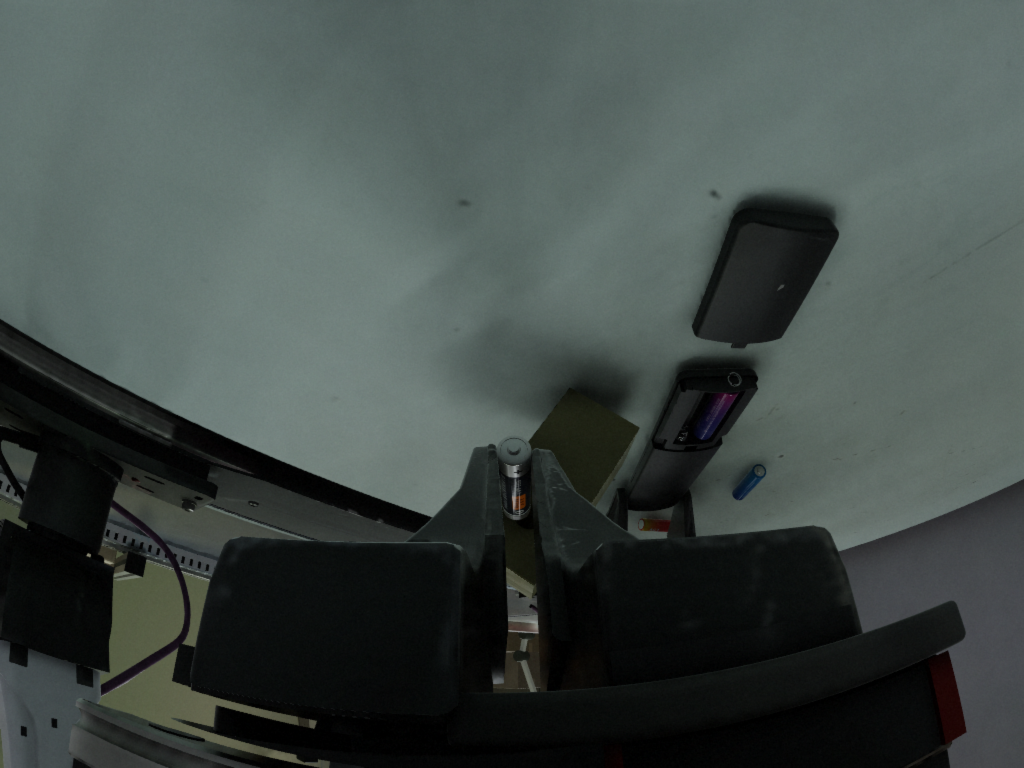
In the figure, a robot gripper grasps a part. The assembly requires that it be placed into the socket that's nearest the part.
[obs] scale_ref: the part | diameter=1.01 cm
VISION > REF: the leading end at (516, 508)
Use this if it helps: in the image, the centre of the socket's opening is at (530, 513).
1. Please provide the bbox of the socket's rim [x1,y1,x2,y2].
[513, 497, 546, 529]
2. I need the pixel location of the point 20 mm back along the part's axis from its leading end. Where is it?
(515, 484)
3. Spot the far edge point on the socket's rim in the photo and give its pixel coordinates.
(530, 497)
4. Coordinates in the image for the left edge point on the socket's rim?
(513, 512)
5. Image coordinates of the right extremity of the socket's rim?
(546, 513)
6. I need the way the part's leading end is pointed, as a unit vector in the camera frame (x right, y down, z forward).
[0.03, 0.61, 0.79]
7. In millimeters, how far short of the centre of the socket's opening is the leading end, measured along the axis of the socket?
7 mm
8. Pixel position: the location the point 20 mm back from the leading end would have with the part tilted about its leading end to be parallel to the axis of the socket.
(516, 488)
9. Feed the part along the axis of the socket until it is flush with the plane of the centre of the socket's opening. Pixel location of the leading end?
(516, 513)
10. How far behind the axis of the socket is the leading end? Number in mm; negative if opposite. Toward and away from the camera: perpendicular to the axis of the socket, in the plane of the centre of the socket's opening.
0
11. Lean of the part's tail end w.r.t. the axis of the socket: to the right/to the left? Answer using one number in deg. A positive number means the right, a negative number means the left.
-1
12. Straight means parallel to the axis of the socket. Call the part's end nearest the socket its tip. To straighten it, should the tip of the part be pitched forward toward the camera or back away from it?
The tip should be pitched back away from the camera.
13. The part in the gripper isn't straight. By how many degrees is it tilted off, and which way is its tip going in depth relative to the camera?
5°, tip toward the camera
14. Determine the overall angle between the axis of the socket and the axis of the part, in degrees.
5
